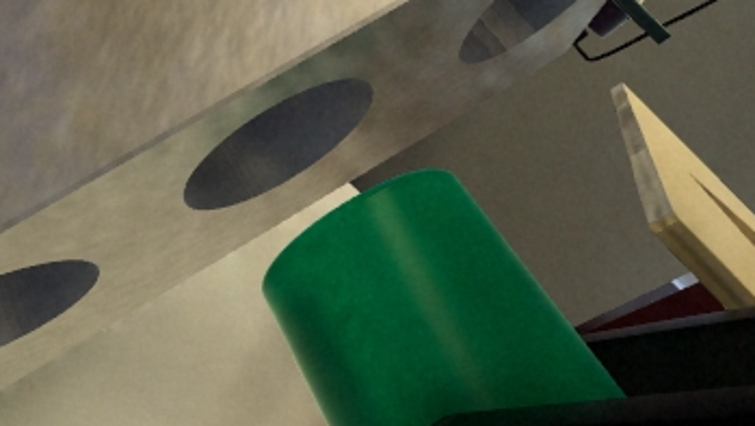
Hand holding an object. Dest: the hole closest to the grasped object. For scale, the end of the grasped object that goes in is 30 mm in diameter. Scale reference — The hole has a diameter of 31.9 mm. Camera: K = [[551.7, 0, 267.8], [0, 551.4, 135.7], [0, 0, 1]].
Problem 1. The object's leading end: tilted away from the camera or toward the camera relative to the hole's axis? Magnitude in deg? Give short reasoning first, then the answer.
If it were straight, the object would be seen about 82° from end-on
It's seen about 74° from end-on
Its rear end leans 82 - 74 = 8° toward the camera, so its leading end points away from the camera
Final answer: Away, 8°

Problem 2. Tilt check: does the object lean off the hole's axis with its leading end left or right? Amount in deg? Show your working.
Leading end at (357, 234)
20 mm back along its center line: (448, 377)
If it were straight, that would be at (448, 375)
The difference has a component of 1.6 px left
At about 8.41 px/mm, that's 1.6 / 8.41 = 0.2 mm
Its rear end leans asin(0.2 / 20) = 1° that way, so its leading end points right
Final answer: Right, 1°

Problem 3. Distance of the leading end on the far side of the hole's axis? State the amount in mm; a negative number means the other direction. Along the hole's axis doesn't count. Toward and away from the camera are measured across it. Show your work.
Leading end at (357, 234), hole at (281, 149)
Gap along the axis ≈ 16.4 mm
Pushed straight in, it lands at (294, 137)
Its miss has a component of 3.6 px toward the camera
Scale that way ≈ 2.24 px/mm
Offset = 3.6 / 2.24 = 1.6 mm
Final answer: -1.6

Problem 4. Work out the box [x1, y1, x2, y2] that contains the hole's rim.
[183, 78, 372, 210]

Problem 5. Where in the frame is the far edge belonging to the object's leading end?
(370, 257)

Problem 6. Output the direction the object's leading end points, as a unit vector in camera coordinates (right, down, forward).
[-0.45, -0.75, 0.49]

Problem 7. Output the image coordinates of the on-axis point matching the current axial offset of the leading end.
(342, 245)
